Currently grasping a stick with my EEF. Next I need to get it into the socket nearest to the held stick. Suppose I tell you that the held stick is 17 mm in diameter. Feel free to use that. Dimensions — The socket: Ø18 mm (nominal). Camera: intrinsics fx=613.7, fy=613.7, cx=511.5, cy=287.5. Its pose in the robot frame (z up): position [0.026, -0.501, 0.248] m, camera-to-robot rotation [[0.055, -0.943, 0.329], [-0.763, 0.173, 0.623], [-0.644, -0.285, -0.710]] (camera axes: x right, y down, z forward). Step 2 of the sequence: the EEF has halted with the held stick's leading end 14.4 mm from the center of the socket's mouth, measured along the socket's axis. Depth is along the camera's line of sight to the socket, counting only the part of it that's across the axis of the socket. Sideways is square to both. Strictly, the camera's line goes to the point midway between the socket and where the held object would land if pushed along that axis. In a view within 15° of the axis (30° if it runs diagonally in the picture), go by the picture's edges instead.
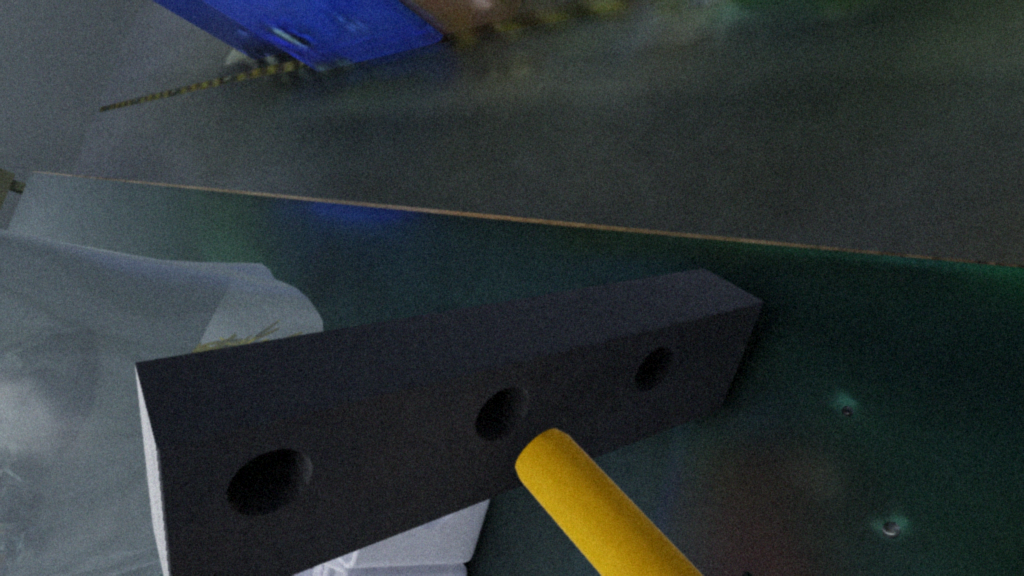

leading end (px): (537, 449)
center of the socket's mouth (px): (503, 414)
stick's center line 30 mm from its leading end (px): (619, 539)
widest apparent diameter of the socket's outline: 66 px
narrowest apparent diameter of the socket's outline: 39 px
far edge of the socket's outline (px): (516, 428)
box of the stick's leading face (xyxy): [513, 426, 560, 472]
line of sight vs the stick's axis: 70°
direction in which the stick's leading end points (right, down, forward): [-0.62, -0.57, 0.54]
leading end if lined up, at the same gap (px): (533, 446)
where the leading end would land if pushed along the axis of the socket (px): (507, 417)

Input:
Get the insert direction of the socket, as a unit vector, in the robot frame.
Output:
[0.62, 0.78, 0.00]

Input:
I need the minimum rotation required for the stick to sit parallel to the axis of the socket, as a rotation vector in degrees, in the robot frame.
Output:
[-8, 7, 5]

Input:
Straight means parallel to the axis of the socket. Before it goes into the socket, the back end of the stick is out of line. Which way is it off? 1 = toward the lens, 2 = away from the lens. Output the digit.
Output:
2

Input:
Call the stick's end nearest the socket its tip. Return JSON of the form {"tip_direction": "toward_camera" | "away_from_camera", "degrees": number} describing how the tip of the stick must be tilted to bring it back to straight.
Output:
{"tip_direction": "away_from_camera", "degrees": 12}

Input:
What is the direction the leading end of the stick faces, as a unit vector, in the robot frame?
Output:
[0.68, 0.71, 0.18]

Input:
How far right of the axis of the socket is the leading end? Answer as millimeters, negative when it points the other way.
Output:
0.2

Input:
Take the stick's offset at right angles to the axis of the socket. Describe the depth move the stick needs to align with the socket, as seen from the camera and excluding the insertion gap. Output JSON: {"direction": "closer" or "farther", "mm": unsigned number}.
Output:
{"direction": "closer", "mm": 2.4}

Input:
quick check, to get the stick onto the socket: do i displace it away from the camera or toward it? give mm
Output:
toward the camera, 2.4 mm
